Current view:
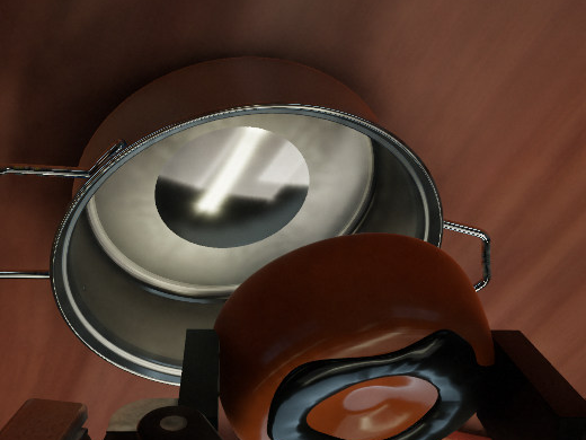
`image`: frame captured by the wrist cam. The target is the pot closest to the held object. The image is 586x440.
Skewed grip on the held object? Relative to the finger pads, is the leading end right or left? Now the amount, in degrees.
left, 9°

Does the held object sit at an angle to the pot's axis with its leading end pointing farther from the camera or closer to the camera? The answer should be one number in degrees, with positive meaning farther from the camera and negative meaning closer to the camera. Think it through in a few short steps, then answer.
If it were straight, the held object would be seen about 52° from end-on
It's seen about 56° from end-on
Its back end leans 56 - 52 = 4° farther from the camera, so its leading end points closer to the camera
=> -4

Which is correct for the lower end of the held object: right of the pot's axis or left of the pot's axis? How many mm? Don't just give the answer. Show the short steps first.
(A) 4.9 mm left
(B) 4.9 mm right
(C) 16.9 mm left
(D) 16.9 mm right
Leading end at (335, 314), pot at (250, 271)
Gap along the axis ≈ 20.3 mm
Pushed straight in, it lands at (315, 252)
Its miss has a component of 67.6 px right
Scale that way ≈ 3.99 px/mm
Offset = 67.6 / 3.99 = 16.9 mm
=> D

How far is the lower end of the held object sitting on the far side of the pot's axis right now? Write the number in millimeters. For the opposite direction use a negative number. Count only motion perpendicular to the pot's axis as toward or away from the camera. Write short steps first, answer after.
Leading end at (335, 314), pot at (250, 271)
Gap along the axis ≈ 20.3 mm
Pushed straight in, it lands at (315, 252)
Its miss has a component of 0.7 px closer to the camera
Scale that way ≈ 2.72 px/mm
Offset = 0.7 / 2.72 = 0.3 mm
=> -0.3
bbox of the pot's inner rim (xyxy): [55, 110, 436, 385]
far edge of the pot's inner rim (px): (285, 377)
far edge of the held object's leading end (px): (348, 375)
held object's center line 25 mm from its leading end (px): (367, 409)
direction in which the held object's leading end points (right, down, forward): [-0.16, -0.73, 0.67]
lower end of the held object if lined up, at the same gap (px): (265, 333)
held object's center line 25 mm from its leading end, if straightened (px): (365, 405)
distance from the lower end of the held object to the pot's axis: 16.9 mm
